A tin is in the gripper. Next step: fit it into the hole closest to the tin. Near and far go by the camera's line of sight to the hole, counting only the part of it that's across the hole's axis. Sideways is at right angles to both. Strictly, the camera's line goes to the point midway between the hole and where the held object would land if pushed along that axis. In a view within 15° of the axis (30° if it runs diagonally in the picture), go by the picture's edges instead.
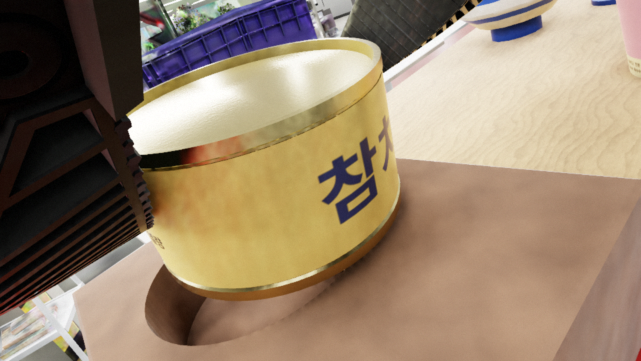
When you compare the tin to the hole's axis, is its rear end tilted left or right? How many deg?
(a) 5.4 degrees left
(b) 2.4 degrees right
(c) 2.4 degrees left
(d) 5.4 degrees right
d
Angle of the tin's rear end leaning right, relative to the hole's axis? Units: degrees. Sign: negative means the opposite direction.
+5.4
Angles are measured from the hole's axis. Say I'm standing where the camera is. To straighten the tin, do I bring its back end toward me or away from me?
Away
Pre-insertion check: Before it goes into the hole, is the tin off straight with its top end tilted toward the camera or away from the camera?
Its top end is tilted 7.9° toward the camera.
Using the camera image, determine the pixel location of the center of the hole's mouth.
(258, 241)
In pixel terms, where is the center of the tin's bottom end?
(281, 204)
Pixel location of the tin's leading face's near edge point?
(326, 279)
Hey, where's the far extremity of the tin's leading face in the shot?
(255, 161)
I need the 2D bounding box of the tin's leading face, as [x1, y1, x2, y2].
[165, 146, 400, 300]
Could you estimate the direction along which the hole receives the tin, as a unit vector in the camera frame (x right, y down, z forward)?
[0.36, 0.84, 0.41]
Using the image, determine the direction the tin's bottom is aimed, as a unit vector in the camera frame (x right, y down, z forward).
[0.23, 0.83, 0.51]
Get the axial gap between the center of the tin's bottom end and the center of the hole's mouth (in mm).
7.6
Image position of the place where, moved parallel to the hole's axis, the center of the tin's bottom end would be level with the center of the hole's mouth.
(290, 223)
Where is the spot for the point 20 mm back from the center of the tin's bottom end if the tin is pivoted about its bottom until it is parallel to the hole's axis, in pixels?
(253, 149)
